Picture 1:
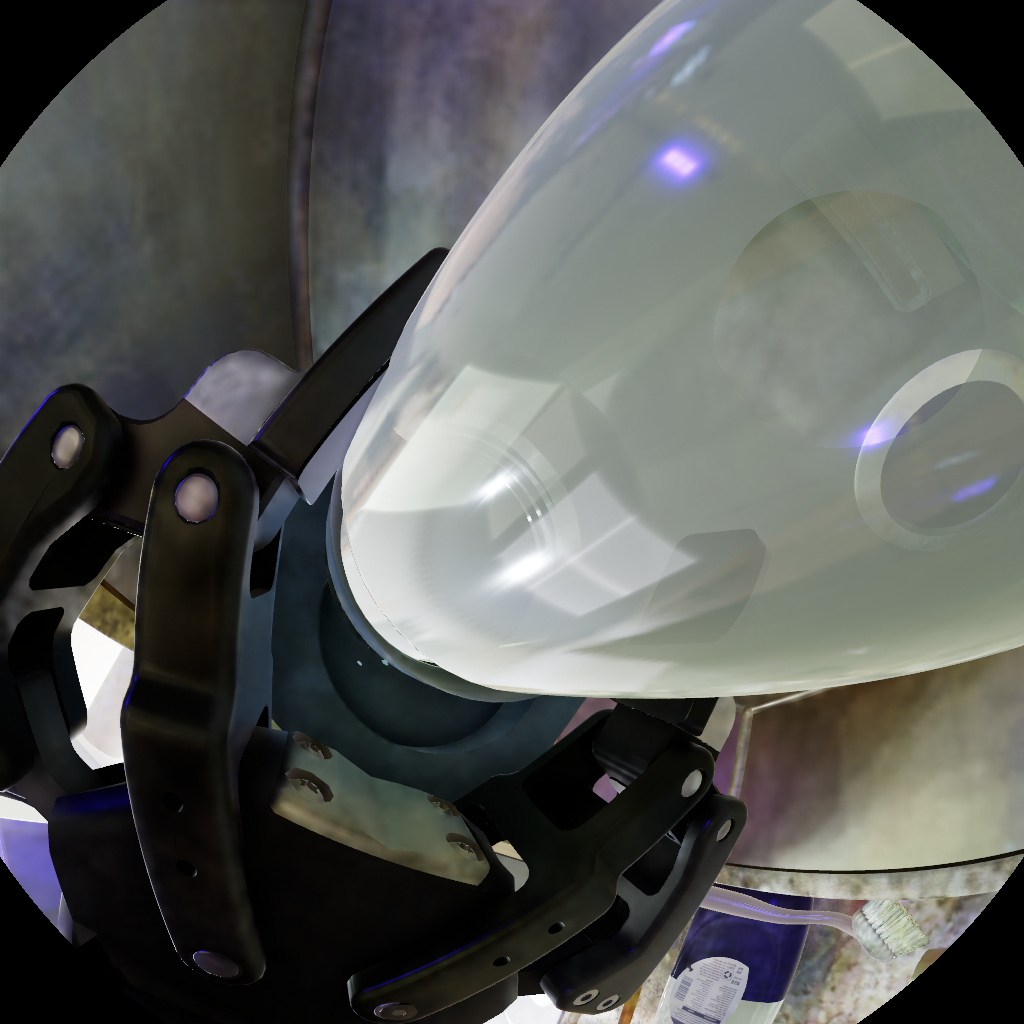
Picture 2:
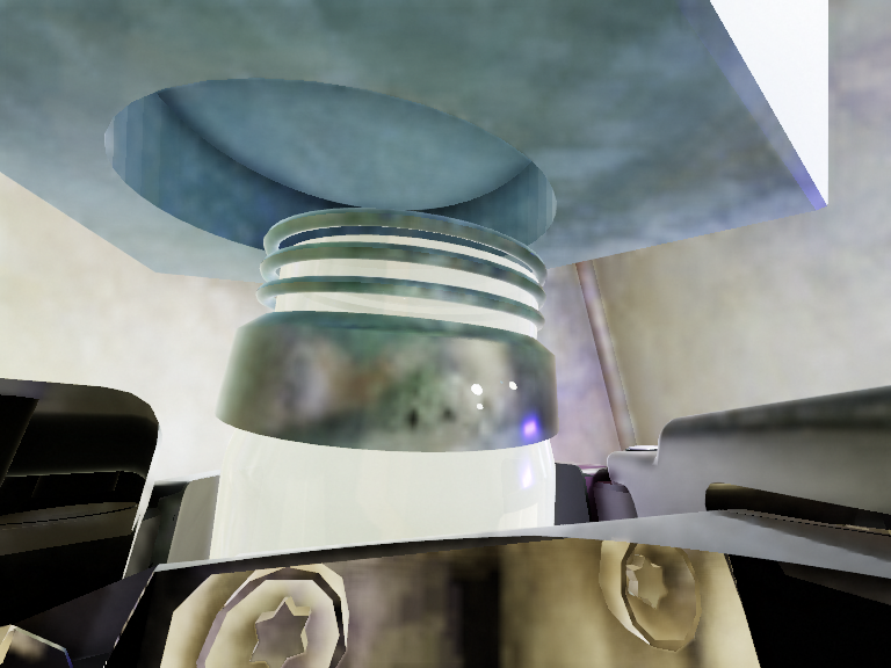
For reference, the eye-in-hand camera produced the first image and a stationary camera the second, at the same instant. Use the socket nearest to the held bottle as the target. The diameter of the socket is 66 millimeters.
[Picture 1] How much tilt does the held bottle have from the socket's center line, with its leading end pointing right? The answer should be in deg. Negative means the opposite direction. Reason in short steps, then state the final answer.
Leading end at (441, 559)
50 mm back along its center line: (560, 496)
If it were straight, that would be at (549, 469)
The difference has a component of 11.2 px right
At about 5.04 px/mm, that's 11.2 / 5.04 = 2.2 mm
Its rear end leans asin(2.2 / 50) = 3° that way, so its leading end points left
Final answer: -3
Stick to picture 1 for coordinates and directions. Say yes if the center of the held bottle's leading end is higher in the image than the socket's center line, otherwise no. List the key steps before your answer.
Leading end at (441, 559), socket at (444, 628)
Gap along the axis ≈ 4.2 mm
Pushed straight in, it lands at (436, 563)
Its miss has a component of 63.1 px up in the image
Scale that way ≈ 3.58 px/mm
Offset = 63.1 / 3.58 = 17.6 mm
Final answer: Yes
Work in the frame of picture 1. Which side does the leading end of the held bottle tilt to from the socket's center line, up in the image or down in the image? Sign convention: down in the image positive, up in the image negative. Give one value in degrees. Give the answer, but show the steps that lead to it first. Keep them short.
Leading end at (441, 559)
50 mm back along its center line: (560, 496)
If it were straight, that would be at (549, 469)
The difference has a component of 23.3 px down in the image
At about 5.04 px/mm, that's 23.3 / 5.04 = 4.6 mm
Its rear end leans asin(4.6 / 50) = 5° that way, so its leading end points up in the image
Final answer: -5
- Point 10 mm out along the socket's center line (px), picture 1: (459, 622)
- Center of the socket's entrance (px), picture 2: (369, 229)
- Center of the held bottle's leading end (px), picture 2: (412, 271)
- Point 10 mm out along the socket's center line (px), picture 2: (368, 282)
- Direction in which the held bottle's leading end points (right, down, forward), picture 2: [0.08, -0.99, 0.10]
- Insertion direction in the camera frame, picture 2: [0.02, -1.00, 0.01]
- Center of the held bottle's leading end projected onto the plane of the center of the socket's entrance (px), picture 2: (412, 254)
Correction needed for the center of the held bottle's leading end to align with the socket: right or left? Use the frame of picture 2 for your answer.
Left
